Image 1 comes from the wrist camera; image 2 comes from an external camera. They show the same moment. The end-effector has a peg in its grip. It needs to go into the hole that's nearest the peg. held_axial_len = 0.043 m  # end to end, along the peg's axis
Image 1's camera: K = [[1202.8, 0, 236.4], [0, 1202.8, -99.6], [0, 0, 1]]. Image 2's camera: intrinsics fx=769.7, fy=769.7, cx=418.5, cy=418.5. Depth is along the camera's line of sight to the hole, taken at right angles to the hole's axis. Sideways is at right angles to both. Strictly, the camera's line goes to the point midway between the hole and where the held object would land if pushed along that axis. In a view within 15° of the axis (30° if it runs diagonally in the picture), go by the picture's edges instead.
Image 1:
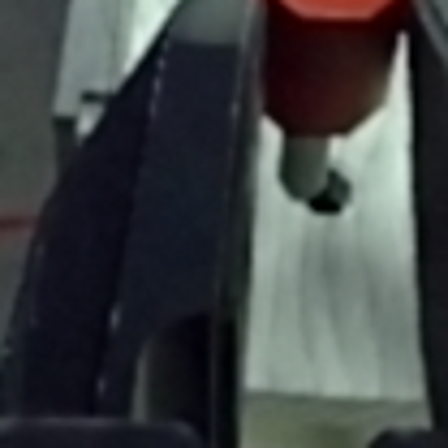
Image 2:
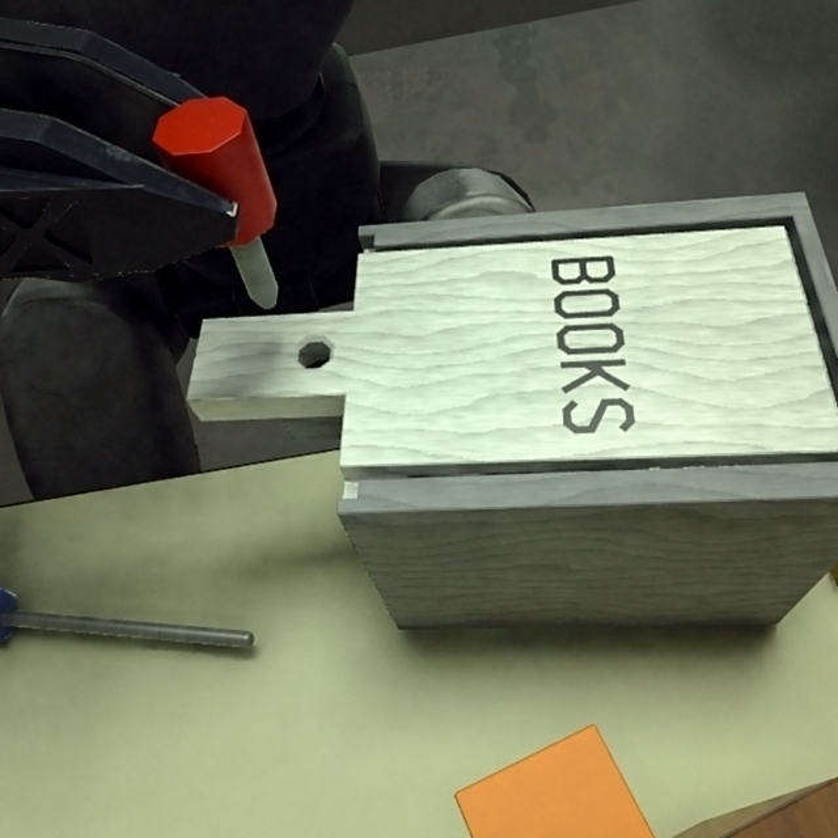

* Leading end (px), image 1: (298, 193)
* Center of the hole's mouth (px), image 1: (327, 187)
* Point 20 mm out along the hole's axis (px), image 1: (353, 101)
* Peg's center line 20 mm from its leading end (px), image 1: (312, 96)
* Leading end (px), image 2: (268, 304)
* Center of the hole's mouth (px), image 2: (313, 352)
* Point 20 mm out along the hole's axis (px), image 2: (288, 292)
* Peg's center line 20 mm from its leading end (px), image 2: (240, 231)
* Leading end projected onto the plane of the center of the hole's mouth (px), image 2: (282, 334)
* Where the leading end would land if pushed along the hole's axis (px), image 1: (287, 235)
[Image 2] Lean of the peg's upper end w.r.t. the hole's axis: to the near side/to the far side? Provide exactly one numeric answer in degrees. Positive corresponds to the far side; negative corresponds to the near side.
3
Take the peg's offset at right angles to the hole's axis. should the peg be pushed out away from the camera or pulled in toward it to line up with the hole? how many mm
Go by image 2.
pulled in toward the camera, 7.9 mm
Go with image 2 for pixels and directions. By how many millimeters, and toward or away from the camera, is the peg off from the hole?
7.9 mm away from the camera.
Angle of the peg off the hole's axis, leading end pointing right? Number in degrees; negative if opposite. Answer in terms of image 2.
-2
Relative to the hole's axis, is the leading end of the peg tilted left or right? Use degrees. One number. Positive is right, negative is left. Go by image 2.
-2
